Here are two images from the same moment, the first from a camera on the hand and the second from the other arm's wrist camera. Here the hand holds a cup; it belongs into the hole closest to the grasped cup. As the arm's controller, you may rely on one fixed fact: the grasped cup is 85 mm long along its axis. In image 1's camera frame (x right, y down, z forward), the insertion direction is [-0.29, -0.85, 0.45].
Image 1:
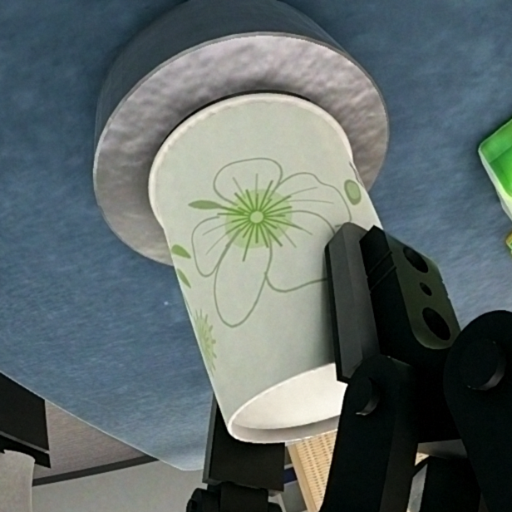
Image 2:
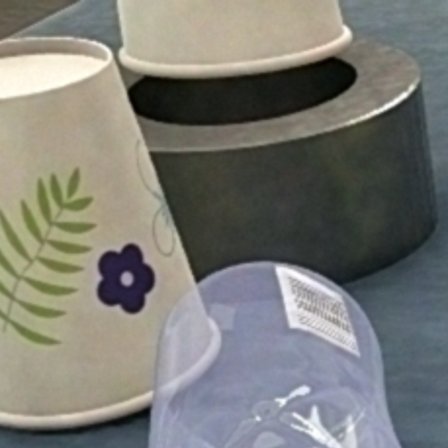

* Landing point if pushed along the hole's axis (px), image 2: [239, 82]
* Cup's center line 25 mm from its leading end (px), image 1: [269, 233]
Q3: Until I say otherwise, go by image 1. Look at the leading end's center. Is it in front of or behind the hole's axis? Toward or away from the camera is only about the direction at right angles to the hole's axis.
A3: In front
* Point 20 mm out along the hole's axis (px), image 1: [264, 212]
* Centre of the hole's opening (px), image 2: [238, 86]
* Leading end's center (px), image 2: [234, 52]
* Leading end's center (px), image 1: [252, 186]
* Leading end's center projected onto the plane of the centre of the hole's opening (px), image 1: [246, 170]
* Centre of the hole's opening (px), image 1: [250, 176]
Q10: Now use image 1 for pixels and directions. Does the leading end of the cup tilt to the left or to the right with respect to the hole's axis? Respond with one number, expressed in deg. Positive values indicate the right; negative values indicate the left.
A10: 1
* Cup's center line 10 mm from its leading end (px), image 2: [228, 20]
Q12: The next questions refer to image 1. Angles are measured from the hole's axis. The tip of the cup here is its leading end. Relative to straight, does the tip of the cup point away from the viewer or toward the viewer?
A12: away
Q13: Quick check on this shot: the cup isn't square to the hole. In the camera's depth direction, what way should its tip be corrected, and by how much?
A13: Toward the camera, 4°
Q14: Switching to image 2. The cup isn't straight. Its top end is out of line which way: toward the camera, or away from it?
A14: away
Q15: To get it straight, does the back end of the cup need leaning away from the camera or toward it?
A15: Toward the camera
